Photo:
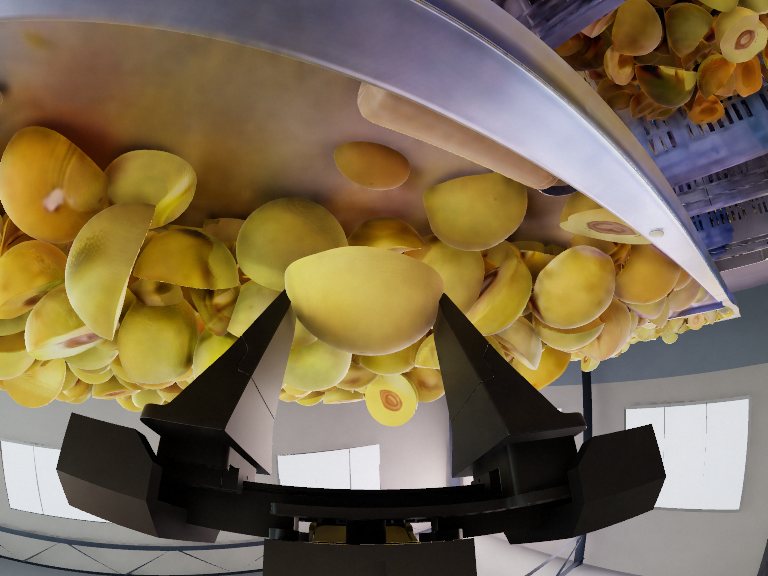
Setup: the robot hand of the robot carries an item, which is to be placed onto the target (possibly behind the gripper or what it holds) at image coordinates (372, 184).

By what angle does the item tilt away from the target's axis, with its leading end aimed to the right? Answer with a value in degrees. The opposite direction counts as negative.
1

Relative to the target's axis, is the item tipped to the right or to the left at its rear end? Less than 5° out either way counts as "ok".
ok

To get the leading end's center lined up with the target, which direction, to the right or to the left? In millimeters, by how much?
3.7 mm right

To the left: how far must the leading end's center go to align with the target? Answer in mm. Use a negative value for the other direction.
-3.7

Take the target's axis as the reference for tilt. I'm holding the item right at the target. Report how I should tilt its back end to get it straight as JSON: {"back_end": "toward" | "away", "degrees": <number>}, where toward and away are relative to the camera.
{"back_end": "away", "degrees": 11}

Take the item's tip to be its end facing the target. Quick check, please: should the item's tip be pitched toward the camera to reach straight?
Yes

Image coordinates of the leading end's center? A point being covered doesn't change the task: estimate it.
(366, 285)

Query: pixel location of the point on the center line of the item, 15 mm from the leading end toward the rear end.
(366, 319)

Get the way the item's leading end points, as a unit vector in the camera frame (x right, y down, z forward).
[-0.02, -0.91, 0.41]

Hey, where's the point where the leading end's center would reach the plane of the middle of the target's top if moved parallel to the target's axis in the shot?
(364, 184)

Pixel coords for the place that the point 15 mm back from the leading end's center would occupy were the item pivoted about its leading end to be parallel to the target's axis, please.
(367, 320)

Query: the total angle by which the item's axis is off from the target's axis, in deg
11
